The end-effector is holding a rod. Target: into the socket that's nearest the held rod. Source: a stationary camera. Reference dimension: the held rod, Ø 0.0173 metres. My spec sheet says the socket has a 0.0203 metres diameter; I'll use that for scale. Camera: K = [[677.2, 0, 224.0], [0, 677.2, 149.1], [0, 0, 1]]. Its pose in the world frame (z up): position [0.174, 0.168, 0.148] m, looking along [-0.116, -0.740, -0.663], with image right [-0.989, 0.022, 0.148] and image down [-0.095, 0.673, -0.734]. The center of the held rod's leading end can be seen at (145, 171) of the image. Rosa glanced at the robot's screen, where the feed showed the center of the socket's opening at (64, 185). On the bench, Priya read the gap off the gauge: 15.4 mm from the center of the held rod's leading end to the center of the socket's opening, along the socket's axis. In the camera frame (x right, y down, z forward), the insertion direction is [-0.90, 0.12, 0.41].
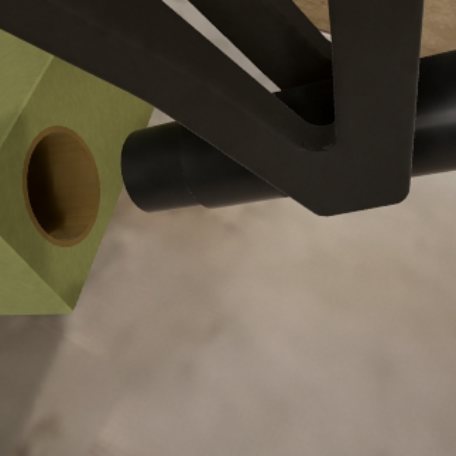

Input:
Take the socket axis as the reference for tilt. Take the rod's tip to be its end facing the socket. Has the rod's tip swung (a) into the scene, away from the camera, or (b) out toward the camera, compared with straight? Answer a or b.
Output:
a

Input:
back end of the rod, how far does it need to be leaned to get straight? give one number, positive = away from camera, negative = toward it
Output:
+2°

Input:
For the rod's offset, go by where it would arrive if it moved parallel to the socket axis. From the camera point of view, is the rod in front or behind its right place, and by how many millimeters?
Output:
Behind, 3.8 mm

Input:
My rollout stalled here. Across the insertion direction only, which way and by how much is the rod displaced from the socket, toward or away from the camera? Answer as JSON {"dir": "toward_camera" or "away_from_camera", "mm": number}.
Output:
{"dir": "away_from_camera", "mm": 3.8}

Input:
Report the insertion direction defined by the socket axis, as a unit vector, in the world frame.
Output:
[0.84, -0.24, -0.49]

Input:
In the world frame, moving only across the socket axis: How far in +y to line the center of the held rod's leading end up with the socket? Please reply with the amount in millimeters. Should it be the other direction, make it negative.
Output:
3.3

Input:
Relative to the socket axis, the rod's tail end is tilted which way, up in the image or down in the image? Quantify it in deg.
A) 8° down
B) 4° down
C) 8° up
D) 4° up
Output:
D

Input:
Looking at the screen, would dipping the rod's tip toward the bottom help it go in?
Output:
No

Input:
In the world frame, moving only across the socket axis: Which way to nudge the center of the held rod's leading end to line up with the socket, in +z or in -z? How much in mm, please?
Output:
1.4 mm +z

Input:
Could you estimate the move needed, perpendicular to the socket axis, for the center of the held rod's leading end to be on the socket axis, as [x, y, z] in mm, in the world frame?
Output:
[1.8, 3.3, 1.4]

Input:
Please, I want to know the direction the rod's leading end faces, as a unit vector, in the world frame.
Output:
[0.80, -0.23, -0.55]

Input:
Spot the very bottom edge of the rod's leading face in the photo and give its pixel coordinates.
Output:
(152, 213)

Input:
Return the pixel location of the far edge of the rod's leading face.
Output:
(167, 168)

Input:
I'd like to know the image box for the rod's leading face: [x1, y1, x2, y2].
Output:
[119, 130, 168, 213]

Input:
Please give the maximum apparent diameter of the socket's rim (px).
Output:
109

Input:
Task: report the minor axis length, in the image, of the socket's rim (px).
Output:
68

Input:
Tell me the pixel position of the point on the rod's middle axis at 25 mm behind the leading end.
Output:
(269, 146)

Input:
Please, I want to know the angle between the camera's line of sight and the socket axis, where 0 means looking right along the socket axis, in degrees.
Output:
52

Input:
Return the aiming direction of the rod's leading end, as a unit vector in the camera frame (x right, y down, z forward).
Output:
[-0.88, 0.18, 0.44]

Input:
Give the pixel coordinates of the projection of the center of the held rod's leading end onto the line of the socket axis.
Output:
(134, 177)

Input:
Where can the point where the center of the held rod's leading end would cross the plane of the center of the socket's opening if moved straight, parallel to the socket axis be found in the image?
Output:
(76, 179)

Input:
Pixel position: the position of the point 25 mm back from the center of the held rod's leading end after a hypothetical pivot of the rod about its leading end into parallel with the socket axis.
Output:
(273, 155)
